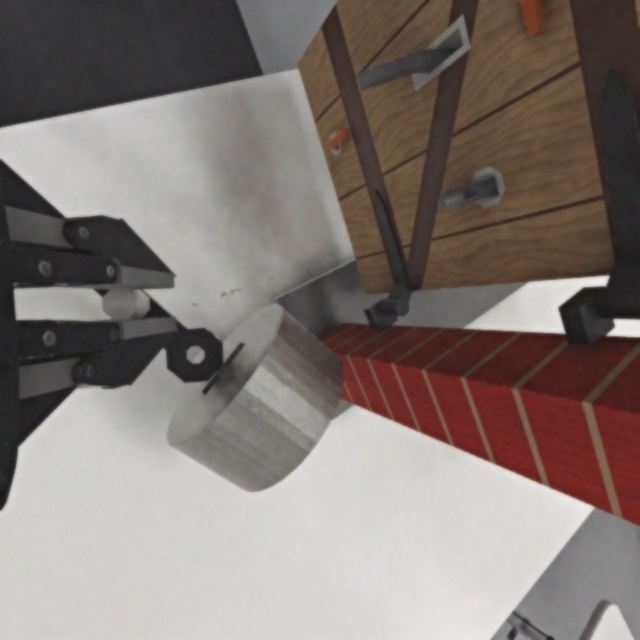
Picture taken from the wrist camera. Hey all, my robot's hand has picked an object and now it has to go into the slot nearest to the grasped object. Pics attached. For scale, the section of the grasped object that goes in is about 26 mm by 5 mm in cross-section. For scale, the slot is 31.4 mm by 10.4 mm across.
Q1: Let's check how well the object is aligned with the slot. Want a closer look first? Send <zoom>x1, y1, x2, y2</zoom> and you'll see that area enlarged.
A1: <zoom>20, 240, 270, 490</zoom>
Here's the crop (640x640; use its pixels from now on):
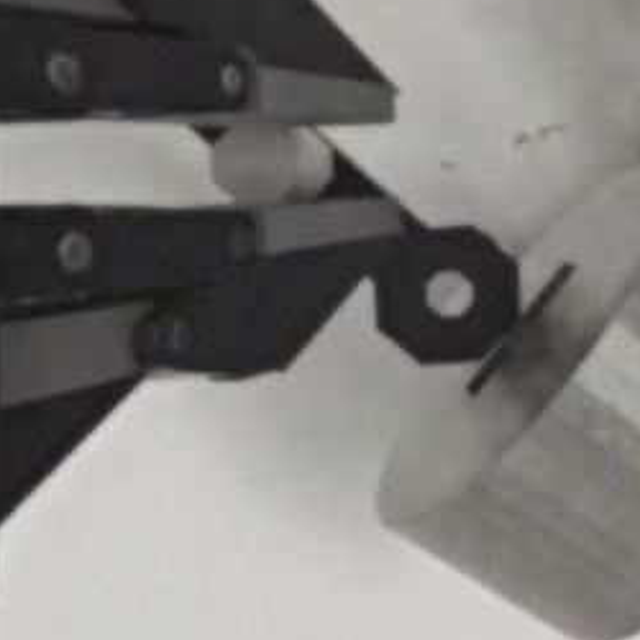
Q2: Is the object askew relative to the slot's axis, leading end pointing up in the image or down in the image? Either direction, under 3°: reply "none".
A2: Down
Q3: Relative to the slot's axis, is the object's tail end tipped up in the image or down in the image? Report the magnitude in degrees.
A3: Up, 4°
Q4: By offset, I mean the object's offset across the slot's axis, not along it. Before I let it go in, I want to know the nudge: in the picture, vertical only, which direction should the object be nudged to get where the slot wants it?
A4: Up
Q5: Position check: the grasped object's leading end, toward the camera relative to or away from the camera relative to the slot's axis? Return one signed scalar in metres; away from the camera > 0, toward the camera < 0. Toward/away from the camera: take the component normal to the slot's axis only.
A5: -0.0011
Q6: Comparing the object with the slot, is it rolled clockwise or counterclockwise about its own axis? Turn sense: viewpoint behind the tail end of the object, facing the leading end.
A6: Clockwise
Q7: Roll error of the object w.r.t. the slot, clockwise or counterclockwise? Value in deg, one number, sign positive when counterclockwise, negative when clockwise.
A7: -11
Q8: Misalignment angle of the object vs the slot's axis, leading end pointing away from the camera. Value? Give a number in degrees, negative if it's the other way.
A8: -10
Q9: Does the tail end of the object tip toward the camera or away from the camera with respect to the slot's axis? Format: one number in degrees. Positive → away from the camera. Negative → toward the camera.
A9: 10
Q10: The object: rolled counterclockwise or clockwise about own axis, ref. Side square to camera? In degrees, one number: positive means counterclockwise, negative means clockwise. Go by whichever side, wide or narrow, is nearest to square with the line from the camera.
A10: -10
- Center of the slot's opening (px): (521,326)
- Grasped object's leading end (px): (501,338)
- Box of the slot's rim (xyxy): [464, 261, 577, 398]
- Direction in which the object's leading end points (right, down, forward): [0.71, 0.68, 0.18]
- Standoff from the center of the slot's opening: 0.0019 m
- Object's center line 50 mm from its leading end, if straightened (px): (273,172)
